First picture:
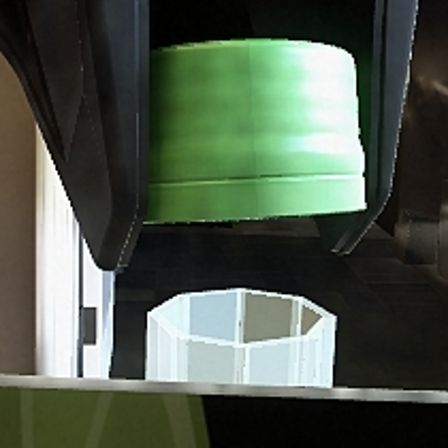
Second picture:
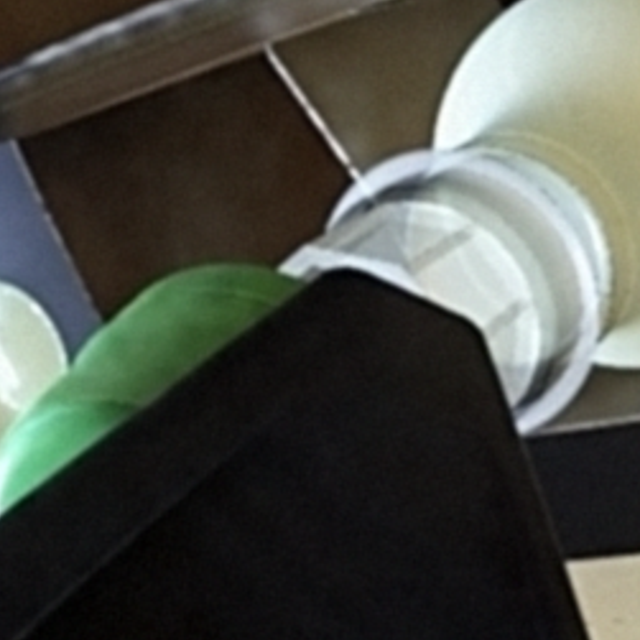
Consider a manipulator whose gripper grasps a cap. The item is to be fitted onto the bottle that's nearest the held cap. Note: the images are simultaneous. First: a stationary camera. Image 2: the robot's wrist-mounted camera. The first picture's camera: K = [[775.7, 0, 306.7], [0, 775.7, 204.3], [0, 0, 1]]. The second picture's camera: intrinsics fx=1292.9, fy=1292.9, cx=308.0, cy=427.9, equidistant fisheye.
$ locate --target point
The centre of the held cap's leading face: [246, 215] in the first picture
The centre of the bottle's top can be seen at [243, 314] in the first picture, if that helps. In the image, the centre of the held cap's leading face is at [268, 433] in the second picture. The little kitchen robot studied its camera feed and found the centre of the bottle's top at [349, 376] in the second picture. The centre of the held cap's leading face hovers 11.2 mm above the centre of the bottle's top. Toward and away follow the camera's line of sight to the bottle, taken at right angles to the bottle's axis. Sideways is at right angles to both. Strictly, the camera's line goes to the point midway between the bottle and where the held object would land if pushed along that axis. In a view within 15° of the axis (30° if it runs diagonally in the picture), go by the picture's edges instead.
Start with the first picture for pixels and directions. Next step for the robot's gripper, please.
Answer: Swing the cap's tail end 5° right and 9° closer to the camera, pivoting on its leading end. Then guide it straight on.
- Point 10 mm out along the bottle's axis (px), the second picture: [277, 429]
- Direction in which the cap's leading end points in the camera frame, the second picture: [0.39, -0.53, 0.76]
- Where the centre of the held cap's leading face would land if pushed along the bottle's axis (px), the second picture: [349, 373]
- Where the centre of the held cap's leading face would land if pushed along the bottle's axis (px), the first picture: [241, 315]
